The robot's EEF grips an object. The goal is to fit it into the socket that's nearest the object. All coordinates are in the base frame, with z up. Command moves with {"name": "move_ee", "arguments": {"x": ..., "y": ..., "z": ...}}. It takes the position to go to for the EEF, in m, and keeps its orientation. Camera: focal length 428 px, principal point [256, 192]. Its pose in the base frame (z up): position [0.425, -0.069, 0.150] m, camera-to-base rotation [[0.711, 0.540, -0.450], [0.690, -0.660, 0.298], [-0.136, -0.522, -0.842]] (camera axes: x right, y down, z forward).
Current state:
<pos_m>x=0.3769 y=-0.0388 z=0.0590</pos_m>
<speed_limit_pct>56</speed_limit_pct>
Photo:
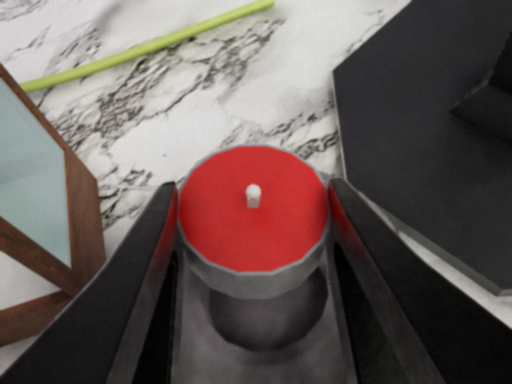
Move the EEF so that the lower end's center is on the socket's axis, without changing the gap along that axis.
{"name": "move_ee", "arguments": {"x": 0.3814, "y": -0.0437, "z": 0.0590}}
